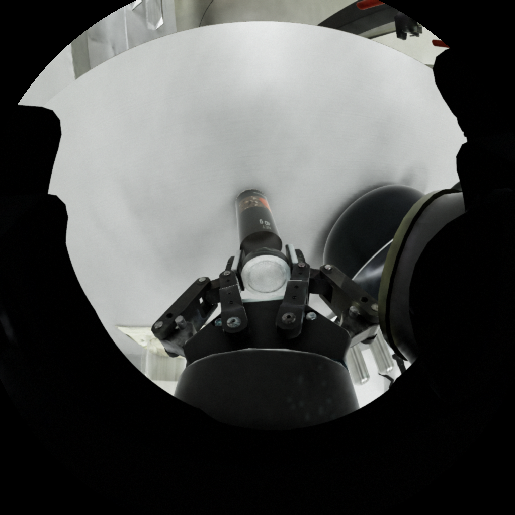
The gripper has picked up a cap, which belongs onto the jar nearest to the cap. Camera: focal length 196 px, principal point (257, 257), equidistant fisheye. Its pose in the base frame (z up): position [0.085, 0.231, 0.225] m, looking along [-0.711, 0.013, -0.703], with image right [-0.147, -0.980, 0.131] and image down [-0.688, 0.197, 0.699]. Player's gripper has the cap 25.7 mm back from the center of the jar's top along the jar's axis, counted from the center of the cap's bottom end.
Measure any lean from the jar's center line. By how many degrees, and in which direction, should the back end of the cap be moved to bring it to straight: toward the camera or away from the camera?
15°, away from the camera
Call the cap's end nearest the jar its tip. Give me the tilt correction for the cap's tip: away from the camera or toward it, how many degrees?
Toward the camera, 15°
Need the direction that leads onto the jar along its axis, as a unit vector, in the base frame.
[0.00, 0.00, -1.00]
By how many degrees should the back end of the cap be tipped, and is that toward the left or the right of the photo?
5°, toward the right.
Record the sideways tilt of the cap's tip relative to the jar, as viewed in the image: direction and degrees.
Right, 5°
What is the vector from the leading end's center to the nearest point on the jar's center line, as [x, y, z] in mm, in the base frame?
[0.1, 0.1, 0.0]
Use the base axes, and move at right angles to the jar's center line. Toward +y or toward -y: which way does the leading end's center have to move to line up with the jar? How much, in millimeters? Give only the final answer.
+y, 0.1 mm
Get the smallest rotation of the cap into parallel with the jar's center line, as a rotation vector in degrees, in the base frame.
[6, -15, 0]
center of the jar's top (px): (261, 248)
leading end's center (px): (265, 268)
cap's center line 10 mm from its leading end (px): (266, 275)
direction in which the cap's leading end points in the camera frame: [0.01, -0.51, 0.86]
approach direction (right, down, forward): [-0.13, -0.70, 0.70]
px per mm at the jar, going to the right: 1.1
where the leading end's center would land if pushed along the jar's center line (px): (261, 248)
